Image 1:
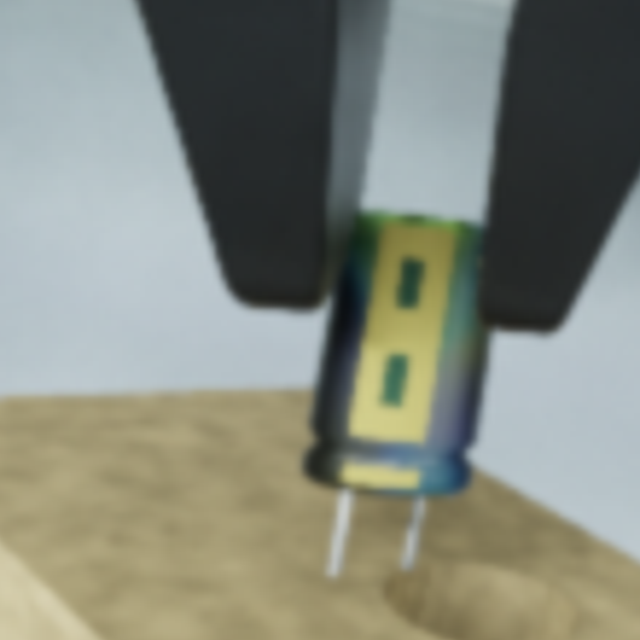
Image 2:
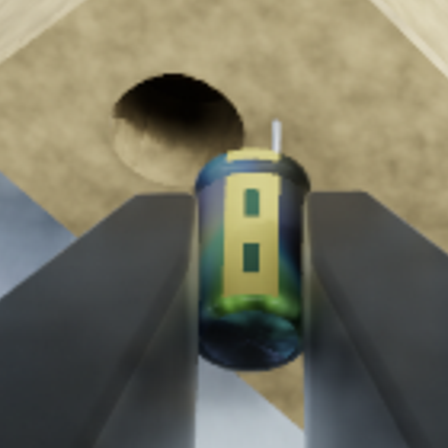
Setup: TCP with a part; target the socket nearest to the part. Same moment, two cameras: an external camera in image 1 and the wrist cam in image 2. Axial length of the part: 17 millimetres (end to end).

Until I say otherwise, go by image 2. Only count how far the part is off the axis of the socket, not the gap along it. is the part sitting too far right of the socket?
yes
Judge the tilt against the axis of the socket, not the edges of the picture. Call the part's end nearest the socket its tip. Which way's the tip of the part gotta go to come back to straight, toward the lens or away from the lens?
Away
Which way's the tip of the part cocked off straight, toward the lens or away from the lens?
Toward
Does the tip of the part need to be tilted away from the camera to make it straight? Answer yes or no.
yes
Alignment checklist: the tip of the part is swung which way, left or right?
left
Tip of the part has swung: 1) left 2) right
1
